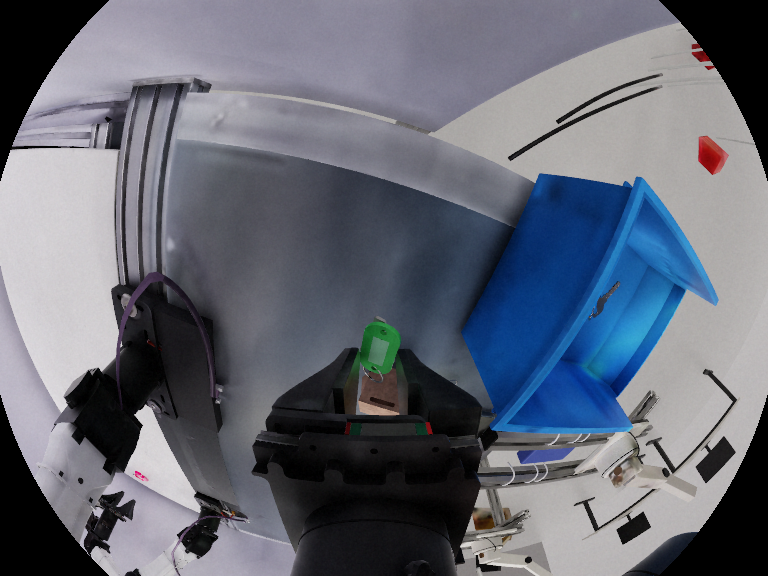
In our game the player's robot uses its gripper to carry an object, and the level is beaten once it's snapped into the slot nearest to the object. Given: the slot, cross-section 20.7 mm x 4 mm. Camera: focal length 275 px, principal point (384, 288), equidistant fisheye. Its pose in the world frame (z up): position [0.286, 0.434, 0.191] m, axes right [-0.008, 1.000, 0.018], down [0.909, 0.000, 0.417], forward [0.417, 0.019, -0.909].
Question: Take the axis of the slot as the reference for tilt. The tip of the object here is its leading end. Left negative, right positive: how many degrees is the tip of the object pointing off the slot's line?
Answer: -7°
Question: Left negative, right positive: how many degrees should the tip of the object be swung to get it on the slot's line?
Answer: 7°
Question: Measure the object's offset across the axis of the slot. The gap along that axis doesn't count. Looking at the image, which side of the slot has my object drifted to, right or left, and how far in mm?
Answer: Left, 7.7 mm
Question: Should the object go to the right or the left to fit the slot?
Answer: It should go to the right.
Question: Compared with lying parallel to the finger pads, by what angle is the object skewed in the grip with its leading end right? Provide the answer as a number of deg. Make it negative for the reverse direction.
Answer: -7
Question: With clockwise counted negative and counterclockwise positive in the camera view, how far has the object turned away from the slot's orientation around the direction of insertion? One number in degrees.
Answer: -20°
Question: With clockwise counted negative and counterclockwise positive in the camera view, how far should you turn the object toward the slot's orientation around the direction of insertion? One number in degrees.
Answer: +20°
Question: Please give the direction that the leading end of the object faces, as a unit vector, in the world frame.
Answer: [0.95, -0.13, -0.29]
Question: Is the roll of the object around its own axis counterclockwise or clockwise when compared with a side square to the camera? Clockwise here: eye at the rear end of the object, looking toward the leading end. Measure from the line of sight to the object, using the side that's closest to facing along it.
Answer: clockwise
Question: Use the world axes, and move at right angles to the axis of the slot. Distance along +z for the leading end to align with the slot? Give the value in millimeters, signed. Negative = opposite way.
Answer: 4.3
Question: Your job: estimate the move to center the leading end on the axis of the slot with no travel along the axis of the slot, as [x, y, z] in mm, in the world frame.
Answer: [1.4, 7.8, 4.3]
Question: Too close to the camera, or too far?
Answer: Too far.
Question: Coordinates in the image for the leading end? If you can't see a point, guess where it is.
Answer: (371, 379)
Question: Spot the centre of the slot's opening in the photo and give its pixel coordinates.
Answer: (382, 402)
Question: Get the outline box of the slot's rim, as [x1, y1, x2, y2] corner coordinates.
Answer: [369, 396, 394, 407]
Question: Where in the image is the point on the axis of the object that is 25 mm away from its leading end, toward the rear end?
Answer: (375, 360)
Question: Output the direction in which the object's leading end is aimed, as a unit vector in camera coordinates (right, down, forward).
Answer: [-0.14, 0.74, 0.65]
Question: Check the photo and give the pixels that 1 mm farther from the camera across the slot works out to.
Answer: 1.1
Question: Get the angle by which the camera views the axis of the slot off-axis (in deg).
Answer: 23
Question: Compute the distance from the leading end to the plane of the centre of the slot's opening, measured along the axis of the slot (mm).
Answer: 31.6
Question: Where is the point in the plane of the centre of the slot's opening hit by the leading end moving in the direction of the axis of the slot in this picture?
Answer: (372, 397)
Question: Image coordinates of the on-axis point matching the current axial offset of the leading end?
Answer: (382, 384)
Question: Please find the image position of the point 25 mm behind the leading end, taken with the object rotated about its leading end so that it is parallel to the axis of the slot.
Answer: (370, 361)
